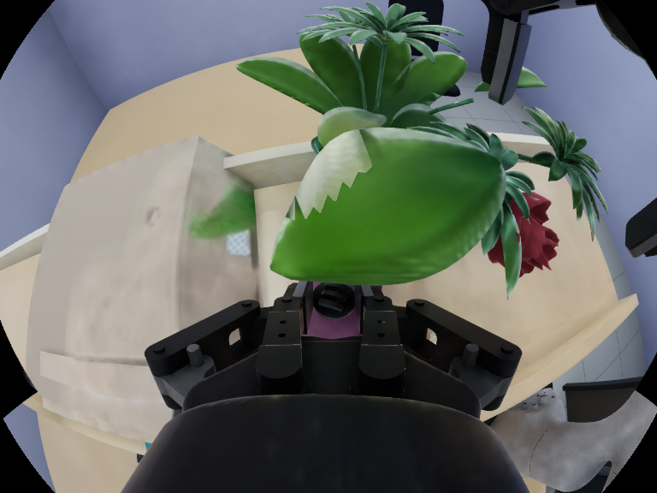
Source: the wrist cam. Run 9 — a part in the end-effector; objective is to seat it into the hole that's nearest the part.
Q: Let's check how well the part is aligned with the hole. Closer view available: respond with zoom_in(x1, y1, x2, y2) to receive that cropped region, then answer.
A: zoom_in(280, 270, 380, 370)
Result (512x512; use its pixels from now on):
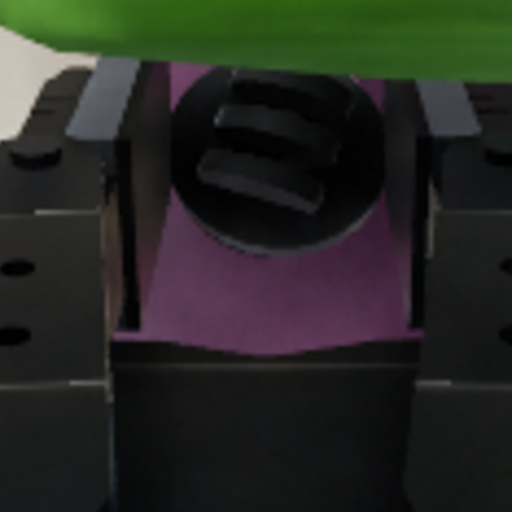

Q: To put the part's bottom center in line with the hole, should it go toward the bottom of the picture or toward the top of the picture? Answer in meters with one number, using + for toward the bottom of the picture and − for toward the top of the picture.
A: -0.0037

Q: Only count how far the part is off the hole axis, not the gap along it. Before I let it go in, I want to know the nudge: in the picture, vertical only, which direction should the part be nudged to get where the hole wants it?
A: Up

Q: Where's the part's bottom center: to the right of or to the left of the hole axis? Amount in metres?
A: right, 0.0006 m

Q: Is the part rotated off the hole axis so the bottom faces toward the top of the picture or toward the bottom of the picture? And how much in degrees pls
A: down, 0.8°

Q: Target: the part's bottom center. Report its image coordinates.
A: [277, 161]

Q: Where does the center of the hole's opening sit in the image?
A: [274, 167]

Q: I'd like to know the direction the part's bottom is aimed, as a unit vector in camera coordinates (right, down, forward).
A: [0.03, 0.43, 0.90]

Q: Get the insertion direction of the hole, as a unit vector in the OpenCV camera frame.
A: [0.03, 0.42, 0.91]

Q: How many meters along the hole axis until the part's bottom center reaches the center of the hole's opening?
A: Can't tell exactly from nearly end-on: probably 0.0060 to 0.0260 m. A look from the side would help.

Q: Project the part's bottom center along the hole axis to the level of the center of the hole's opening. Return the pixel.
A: [278, 191]
